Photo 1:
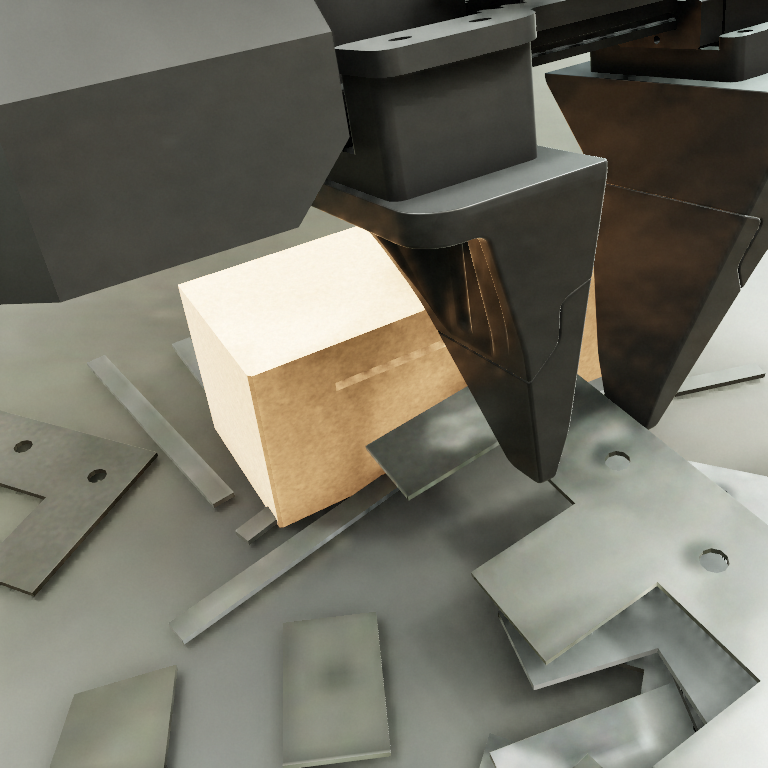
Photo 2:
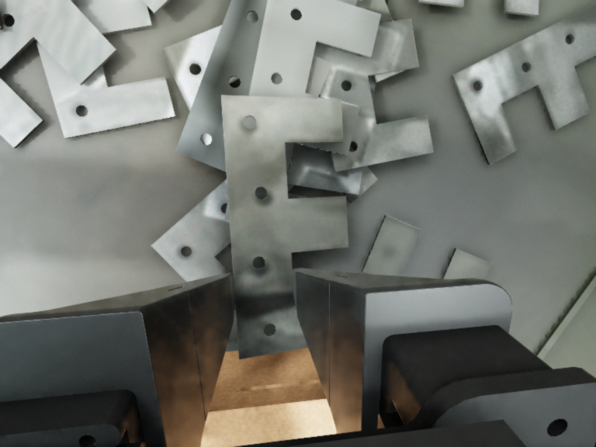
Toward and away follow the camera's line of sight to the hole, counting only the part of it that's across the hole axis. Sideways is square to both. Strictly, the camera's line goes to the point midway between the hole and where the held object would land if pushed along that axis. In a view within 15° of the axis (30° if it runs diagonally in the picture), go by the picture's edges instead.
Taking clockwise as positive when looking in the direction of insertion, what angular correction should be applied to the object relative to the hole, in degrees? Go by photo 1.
9°
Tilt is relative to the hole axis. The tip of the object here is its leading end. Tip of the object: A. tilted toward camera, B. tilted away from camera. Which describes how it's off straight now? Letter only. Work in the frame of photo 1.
A
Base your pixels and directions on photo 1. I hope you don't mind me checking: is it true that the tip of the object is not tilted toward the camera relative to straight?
No
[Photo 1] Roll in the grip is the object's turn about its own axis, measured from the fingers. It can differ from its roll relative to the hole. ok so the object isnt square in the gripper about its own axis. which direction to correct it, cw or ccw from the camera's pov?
cw
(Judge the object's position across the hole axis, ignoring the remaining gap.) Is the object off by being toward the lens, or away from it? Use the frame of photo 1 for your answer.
Away from the lens, 4.6 mm.
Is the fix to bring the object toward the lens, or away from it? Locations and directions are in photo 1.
Toward the lens, 4.6 mm.
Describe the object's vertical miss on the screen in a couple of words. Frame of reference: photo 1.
Too far down
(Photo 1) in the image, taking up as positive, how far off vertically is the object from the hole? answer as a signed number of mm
-3.7 mm
